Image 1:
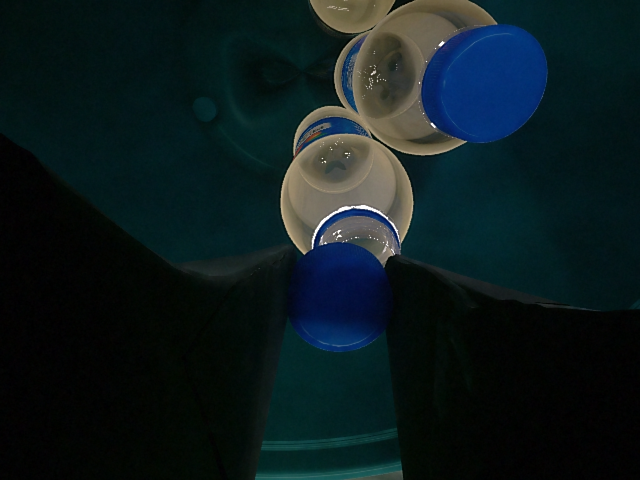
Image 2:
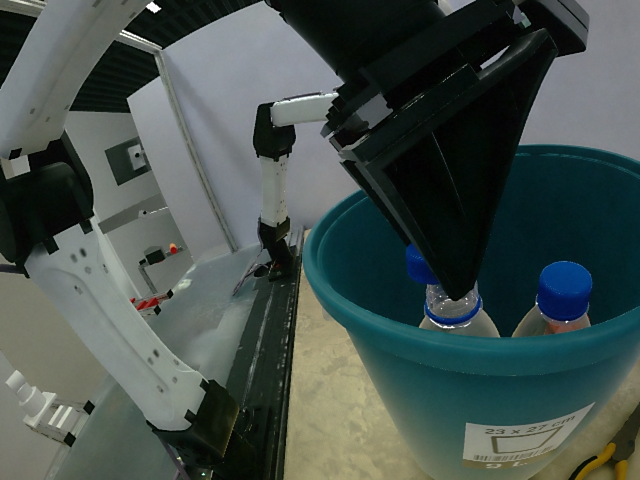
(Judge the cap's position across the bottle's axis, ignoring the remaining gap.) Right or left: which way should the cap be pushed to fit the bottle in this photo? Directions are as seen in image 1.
It should be pushed to the right.
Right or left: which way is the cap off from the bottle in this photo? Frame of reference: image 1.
It's off to the left.
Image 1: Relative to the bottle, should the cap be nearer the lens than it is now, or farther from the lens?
Nearer
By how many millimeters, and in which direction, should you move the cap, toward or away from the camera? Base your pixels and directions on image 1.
1.7 mm toward the camera
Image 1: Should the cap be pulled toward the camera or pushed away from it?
pulled
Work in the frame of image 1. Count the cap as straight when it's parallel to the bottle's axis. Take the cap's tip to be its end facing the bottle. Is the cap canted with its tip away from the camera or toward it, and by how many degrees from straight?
Tip away from the camera, 5°
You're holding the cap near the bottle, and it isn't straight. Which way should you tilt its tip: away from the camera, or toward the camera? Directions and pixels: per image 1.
toward
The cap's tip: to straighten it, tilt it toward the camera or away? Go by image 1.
Toward, by 5°.
